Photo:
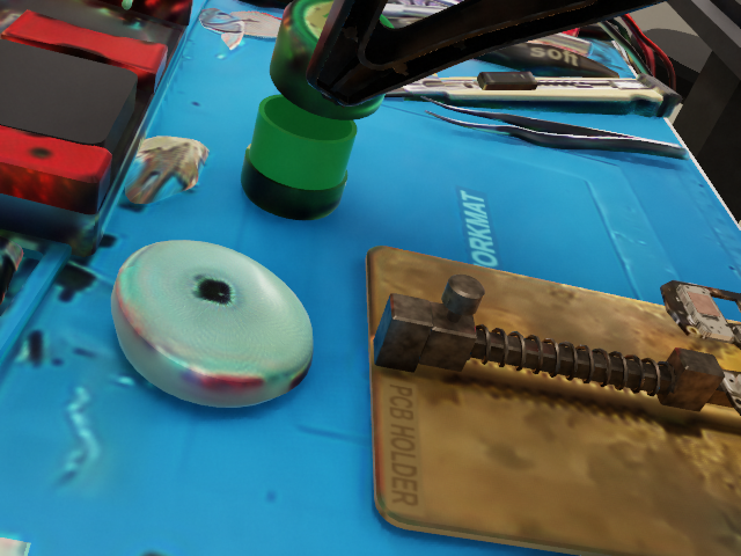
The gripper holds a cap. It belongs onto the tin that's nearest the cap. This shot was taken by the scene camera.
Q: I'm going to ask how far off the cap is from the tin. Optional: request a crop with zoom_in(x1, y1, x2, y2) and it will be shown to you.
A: zoom_in(190, 0, 430, 240)
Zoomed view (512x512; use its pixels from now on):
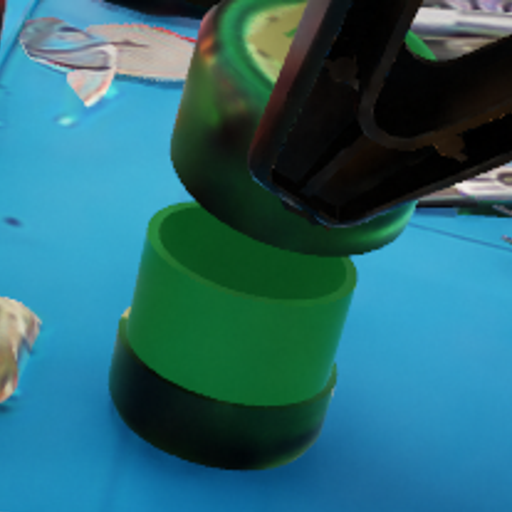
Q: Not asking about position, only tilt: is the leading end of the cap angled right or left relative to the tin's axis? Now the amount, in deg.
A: 2.7° left
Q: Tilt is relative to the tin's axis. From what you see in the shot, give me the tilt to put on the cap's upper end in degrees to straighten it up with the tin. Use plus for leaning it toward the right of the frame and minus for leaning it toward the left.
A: -2.7°
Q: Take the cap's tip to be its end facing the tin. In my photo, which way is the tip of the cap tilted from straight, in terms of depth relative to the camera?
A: Away from the camera
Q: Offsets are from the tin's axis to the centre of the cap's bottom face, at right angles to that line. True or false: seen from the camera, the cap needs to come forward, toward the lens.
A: True
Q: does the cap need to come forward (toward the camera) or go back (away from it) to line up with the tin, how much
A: forward, 1 mm
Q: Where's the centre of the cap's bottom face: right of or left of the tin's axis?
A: Right
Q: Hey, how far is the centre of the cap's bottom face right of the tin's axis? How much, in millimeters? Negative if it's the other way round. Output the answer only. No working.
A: 2
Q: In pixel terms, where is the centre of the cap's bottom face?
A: (292, 175)
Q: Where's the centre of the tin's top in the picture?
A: (253, 251)
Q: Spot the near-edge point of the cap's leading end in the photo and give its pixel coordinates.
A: (273, 246)
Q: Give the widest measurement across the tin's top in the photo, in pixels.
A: 218
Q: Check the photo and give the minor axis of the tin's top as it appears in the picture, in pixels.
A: 92
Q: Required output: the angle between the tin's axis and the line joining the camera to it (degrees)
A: 65.1
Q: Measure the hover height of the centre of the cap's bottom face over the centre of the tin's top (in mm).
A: 10
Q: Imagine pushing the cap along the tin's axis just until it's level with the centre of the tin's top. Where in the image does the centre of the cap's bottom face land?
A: (273, 251)
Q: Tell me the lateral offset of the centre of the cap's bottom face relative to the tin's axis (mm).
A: 3
